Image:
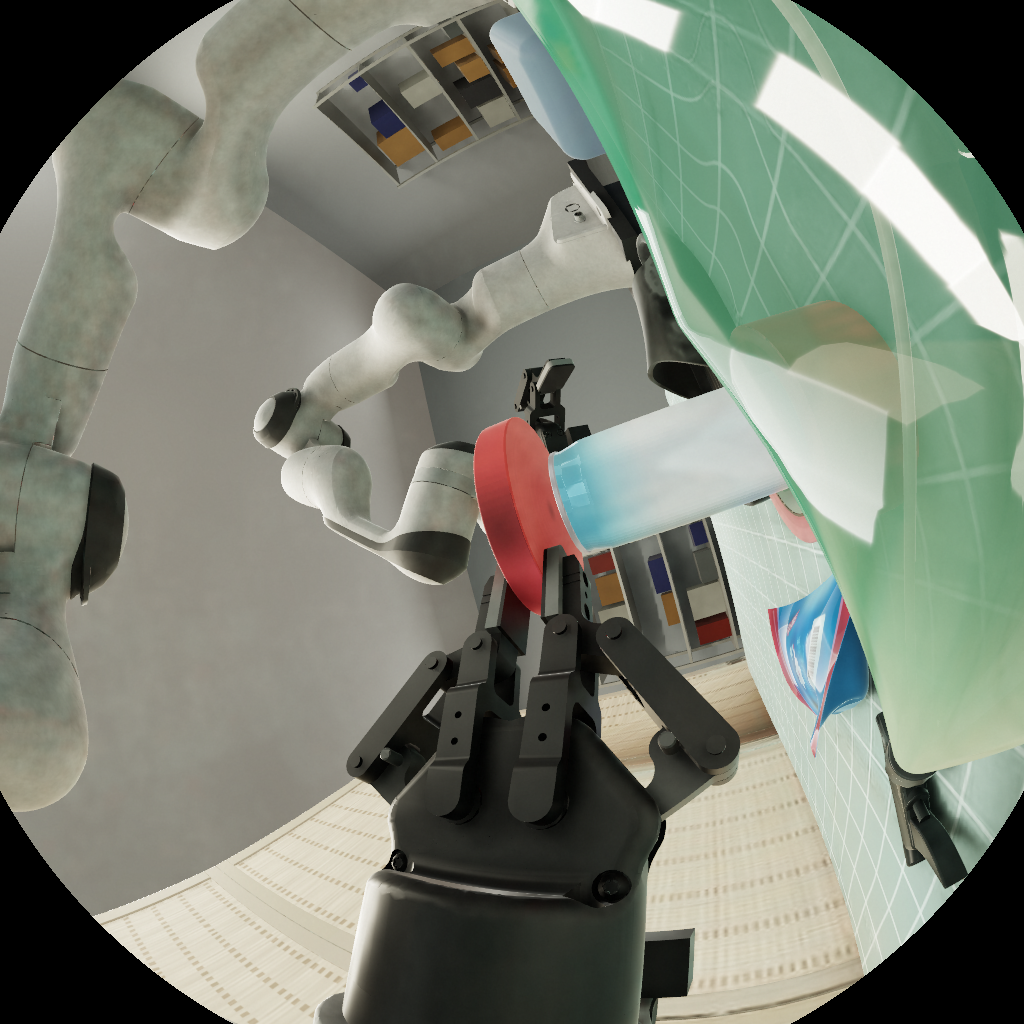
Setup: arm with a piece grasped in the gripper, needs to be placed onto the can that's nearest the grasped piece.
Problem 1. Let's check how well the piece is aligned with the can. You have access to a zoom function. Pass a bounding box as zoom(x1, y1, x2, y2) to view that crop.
zoom(400, 390, 720, 710)
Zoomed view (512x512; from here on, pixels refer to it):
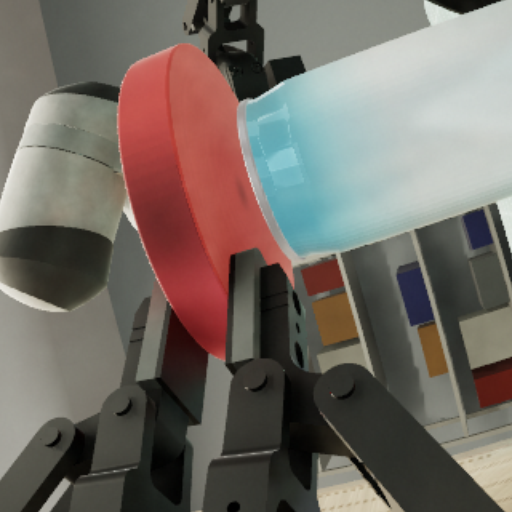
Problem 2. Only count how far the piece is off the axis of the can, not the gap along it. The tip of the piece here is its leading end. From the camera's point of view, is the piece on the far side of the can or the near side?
The far side
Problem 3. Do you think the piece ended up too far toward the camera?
No
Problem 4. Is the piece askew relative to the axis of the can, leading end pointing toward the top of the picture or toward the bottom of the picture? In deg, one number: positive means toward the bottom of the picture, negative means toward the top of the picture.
1
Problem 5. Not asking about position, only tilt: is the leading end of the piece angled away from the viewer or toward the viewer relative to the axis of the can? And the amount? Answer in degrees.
0°
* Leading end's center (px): (242, 193)
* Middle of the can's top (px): (271, 180)
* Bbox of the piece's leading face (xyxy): [168, 42, 295, 350]
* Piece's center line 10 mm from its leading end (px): (212, 202)
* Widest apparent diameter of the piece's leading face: 323 px
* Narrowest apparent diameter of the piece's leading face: 85 px
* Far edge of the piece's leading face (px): (272, 182)
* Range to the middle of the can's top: 18.7 cm
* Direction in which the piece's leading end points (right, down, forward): [0.89, -0.30, -0.34]
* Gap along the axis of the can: 10.9 mm
